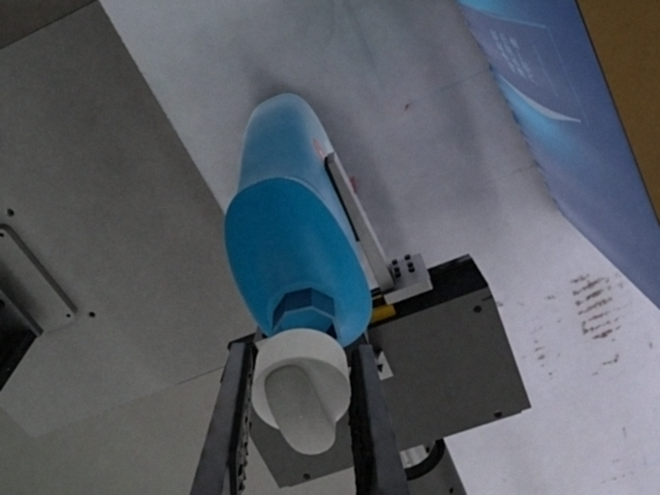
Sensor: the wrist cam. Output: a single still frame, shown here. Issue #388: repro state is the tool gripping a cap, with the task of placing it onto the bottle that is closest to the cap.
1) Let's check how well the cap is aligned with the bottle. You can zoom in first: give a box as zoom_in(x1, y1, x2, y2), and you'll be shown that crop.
zoom_in(200, 270, 380, 450)
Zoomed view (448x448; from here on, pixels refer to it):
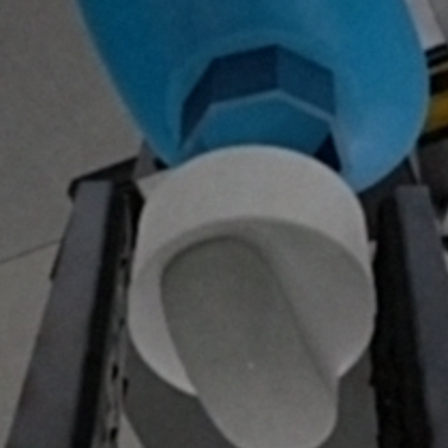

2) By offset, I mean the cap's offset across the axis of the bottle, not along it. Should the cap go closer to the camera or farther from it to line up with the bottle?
Farther

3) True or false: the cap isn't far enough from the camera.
True

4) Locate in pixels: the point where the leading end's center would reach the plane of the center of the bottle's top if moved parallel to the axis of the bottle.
[252, 151]

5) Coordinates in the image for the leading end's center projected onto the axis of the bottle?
[267, 245]

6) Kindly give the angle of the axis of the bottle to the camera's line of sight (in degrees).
38°

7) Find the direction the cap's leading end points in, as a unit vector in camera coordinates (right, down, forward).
[-0.04, -0.48, 0.88]

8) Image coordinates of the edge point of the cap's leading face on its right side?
[365, 234]

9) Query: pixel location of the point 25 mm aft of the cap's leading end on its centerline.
[251, 370]

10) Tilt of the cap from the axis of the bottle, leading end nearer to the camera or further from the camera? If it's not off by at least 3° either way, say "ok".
ok

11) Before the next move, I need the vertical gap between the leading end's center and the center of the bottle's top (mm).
19 mm

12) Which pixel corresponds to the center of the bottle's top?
[266, 160]

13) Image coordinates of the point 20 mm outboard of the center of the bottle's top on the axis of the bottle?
[267, 249]

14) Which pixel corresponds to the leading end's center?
[252, 236]
